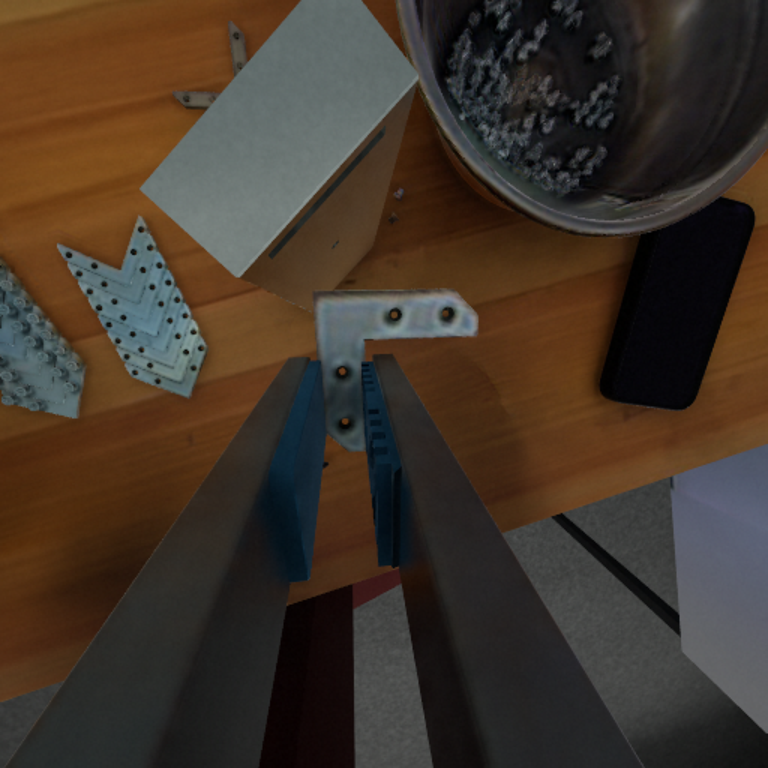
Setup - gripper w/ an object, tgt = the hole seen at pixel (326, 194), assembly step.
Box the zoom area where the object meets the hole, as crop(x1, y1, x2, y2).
crop(0, 30, 460, 490)
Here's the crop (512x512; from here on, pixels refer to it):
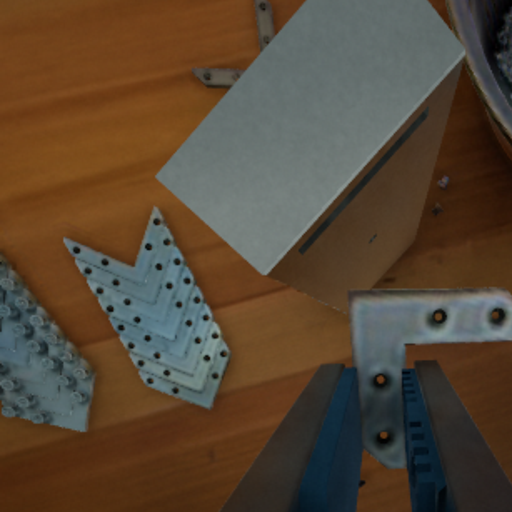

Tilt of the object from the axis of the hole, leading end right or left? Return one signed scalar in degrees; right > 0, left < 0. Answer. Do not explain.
-1
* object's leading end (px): [347, 290]
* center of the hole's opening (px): [363, 182]
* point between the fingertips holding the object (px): [382, 404]
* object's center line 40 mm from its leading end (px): [465, 401]
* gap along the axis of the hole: 12 mm
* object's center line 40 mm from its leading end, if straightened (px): [464, 402]
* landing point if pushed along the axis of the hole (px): [307, 251]
